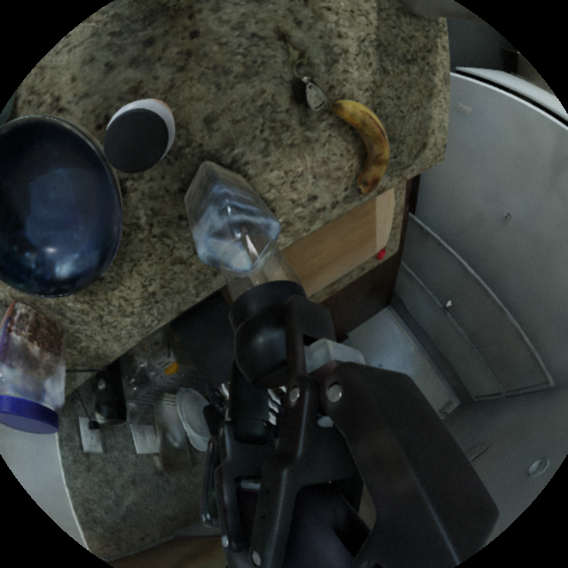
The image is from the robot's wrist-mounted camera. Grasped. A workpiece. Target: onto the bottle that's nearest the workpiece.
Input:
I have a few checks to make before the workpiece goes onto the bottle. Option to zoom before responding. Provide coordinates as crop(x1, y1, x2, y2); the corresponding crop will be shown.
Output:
crop(190, 240, 330, 380)
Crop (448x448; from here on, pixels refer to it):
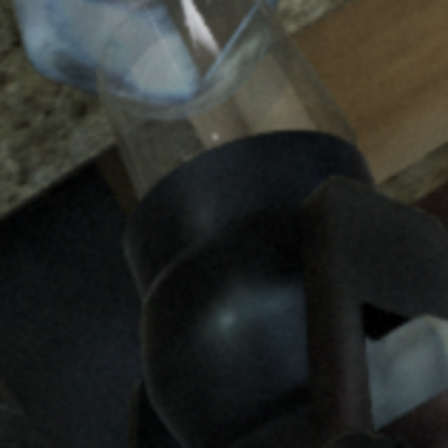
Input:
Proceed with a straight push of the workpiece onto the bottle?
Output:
No. Tilt the workpiece's rear end 5° right, pivoting on its leading end. Move the workpiece 4 mm right and 4 mm to the far side. Then guide it straight on.
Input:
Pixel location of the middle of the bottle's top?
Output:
(260, 193)
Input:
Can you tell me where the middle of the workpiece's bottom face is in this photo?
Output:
(250, 218)
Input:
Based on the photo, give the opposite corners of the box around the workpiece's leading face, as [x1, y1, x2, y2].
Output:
[123, 128, 369, 288]
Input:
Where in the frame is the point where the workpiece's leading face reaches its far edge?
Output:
(279, 270)
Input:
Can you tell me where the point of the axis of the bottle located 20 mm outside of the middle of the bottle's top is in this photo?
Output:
(305, 275)
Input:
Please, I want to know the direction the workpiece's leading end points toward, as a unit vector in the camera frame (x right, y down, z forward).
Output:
[-0.34, -0.73, 0.59]
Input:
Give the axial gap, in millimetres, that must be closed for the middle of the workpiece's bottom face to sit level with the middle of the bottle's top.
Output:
6 mm
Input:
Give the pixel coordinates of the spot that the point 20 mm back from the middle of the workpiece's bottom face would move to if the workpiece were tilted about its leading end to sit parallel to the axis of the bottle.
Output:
(296, 306)
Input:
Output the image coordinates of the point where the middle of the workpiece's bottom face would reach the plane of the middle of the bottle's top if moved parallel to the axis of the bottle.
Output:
(237, 193)
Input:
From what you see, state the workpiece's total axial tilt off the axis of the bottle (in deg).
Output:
5°
